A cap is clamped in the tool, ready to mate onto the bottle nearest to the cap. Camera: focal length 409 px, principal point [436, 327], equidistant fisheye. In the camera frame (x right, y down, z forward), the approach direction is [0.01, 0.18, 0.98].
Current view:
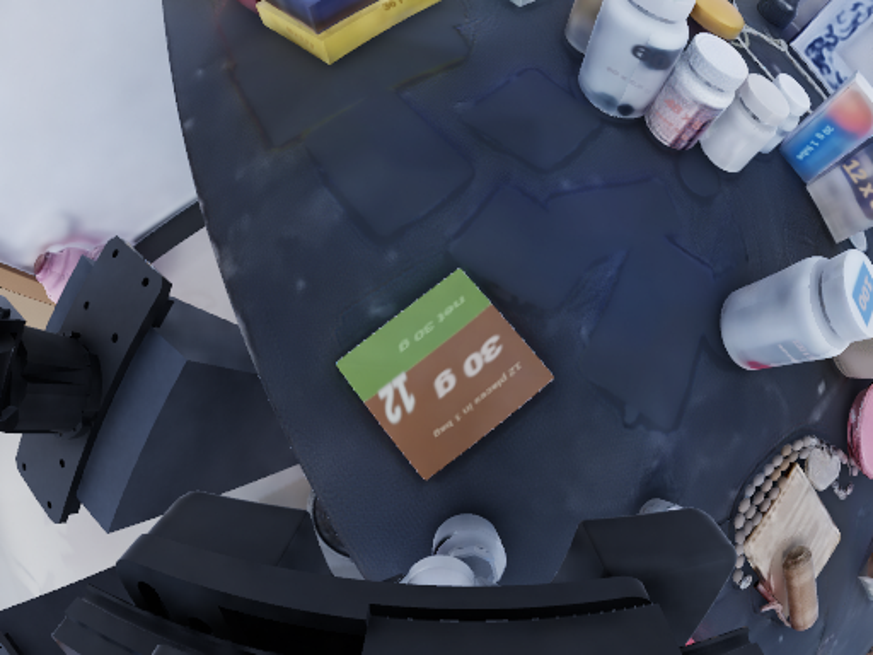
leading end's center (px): [440, 583]
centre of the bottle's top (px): [471, 576]
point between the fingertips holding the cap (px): [437, 584]
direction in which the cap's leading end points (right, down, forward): [0.03, 0.11, 0.99]
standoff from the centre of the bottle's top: 0.0026 m
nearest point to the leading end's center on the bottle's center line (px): [471, 578]
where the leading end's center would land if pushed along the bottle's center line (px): [440, 580]
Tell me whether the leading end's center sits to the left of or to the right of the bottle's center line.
left
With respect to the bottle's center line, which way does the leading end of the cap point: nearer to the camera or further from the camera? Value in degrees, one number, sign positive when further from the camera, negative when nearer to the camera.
-4.2
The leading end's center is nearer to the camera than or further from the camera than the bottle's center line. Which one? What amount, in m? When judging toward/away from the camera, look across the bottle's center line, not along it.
0.0009 m further
